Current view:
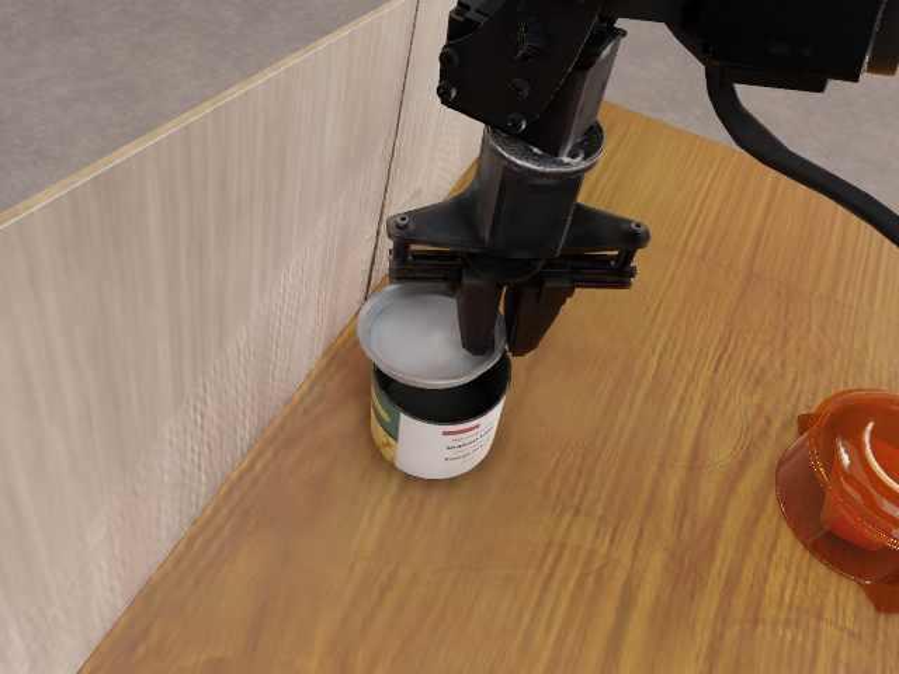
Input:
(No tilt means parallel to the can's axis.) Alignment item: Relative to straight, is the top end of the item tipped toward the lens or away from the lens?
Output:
The top end is tipped 8° away from the lens.
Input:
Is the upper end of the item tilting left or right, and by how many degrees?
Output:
Left, 2 degrees
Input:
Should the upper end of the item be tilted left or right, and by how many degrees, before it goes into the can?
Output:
Right, 2 degrees
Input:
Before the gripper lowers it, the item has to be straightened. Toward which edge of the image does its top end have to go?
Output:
Right
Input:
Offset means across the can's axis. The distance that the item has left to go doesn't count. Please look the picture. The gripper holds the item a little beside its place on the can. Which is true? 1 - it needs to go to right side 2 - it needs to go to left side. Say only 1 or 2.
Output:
1
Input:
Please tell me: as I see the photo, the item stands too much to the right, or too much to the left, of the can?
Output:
Too much to the left
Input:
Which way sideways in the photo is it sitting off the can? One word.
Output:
left
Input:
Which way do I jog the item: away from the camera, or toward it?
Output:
toward
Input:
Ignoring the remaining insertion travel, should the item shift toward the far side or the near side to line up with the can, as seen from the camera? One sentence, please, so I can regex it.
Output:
It should shift toward the near side.
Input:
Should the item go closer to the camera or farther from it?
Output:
Closer
